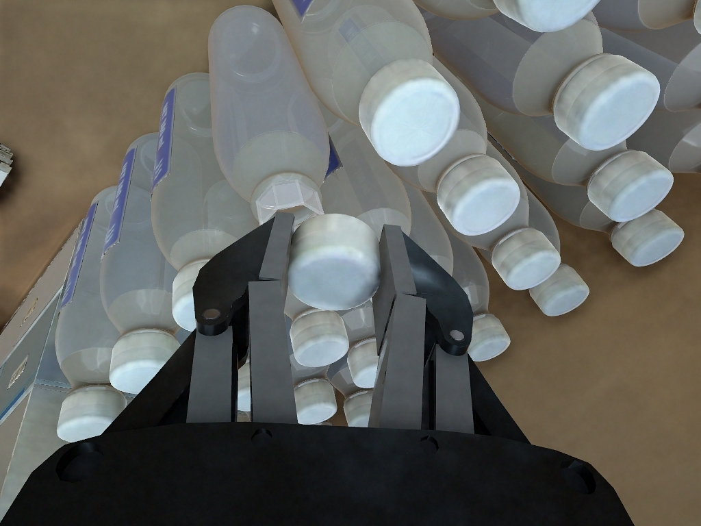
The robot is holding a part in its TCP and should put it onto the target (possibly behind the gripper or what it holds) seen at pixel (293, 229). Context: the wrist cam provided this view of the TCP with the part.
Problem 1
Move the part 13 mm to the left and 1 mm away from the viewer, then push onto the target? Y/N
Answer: No. Swing the part's back end 14.2° to the right and 3.5° away from the viewer, pivoting on its leading end. Then make that move, and slide it straight on.
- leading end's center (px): (334, 247)
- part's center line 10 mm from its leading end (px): (334, 267)
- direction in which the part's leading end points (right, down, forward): [0.00, -0.72, 0.69]
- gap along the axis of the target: 17 mm
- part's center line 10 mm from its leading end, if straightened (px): (341, 267)
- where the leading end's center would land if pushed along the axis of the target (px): (325, 217)
